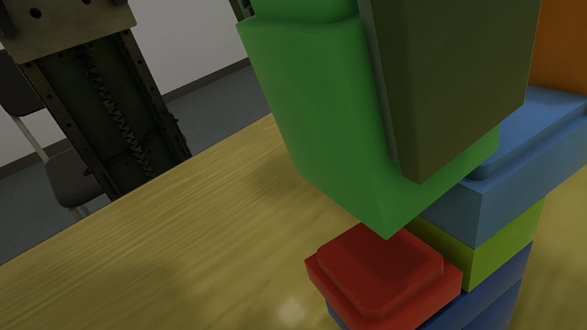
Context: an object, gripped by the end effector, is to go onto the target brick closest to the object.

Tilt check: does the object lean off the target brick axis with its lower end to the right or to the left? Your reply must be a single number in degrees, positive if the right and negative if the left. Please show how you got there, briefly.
Lower end at (386, 162)
30 mm back along its center line: (361, 37)
If it were straight, that would be at (378, 29)
The difference has a component of 17.7 px to the left
At about 5.74 px/mm, that's 17.7 / 5.74 = 3.1 mm
Its back end leans asin(3.1 / 30) = 6° that way, so its lower end points to the right
Final answer: 6

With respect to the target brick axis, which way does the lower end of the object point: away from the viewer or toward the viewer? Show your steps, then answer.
If it were straight, the object would be seen about 55° from end-on
It's seen about 50° from end-on
Its back end leans 55 - 50 = 5° toward the viewer, so its lower end points away from the viewer
Final answer: away

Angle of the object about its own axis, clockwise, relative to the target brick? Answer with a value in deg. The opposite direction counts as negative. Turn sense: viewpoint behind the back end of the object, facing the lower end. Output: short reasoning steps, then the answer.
Across its lower end, its midline runs from (333, 201) to (433, 127)
Matched to the target brick, that would run from (333, 200) to (435, 128)
So it's rolled about 1° anticlockwise
Final answer: -1

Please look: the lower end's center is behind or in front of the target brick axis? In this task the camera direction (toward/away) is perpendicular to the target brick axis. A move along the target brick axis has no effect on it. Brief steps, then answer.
Lower end at (386, 162), target brick at (375, 254)
Gap along the axis ≈ 30.3 mm
Pushed straight on, it lands at (391, 249)
Its miss has a component of 5.3 px away from the viewer
Scale that way ≈ 2.75 px/mm
Offset = 5.3 / 2.75 = 1.9 mm
Final answer: behind

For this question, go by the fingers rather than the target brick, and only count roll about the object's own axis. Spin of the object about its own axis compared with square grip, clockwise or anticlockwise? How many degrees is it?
0°

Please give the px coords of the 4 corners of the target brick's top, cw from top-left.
(311, 250), (379, 209), (450, 259), (371, 317)

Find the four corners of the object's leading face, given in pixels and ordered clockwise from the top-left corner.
(296, 173), (386, 111), (498, 150), (386, 241)

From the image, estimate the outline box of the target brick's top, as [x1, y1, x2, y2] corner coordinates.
[311, 209, 450, 317]

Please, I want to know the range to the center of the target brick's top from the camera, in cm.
9.9 cm

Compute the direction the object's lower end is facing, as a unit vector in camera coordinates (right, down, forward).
[0.33, 0.74, 0.59]

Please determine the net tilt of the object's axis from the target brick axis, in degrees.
8°
